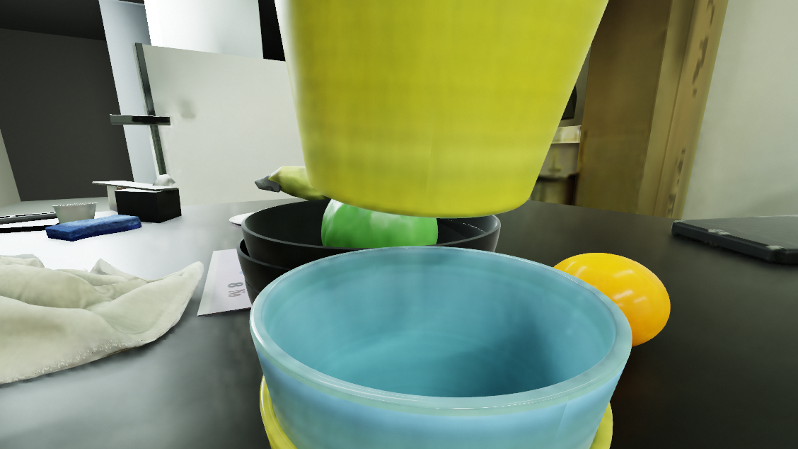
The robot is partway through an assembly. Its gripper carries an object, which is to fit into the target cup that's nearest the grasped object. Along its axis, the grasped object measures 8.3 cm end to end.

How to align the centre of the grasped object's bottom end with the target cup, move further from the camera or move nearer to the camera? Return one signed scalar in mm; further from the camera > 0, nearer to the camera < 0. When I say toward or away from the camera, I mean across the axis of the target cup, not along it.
-15.2
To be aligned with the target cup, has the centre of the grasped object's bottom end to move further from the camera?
No
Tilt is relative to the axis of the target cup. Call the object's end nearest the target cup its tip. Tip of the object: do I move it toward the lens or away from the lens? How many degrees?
Toward the lens, 9°
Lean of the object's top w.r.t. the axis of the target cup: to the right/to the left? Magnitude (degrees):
Right, 5°
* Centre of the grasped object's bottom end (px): [416, 184]
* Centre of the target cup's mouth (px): [427, 289]
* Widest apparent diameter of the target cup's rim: 354 px
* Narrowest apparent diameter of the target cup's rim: 146 px
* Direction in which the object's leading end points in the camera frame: [-0.05, 0.91, 0.41]
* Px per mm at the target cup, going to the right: 4.3
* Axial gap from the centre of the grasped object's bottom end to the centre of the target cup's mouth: 22.8 mm
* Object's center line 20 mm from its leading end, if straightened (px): [417, 101]
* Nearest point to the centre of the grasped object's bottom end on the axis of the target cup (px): [430, 191]
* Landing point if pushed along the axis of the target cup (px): [414, 268]
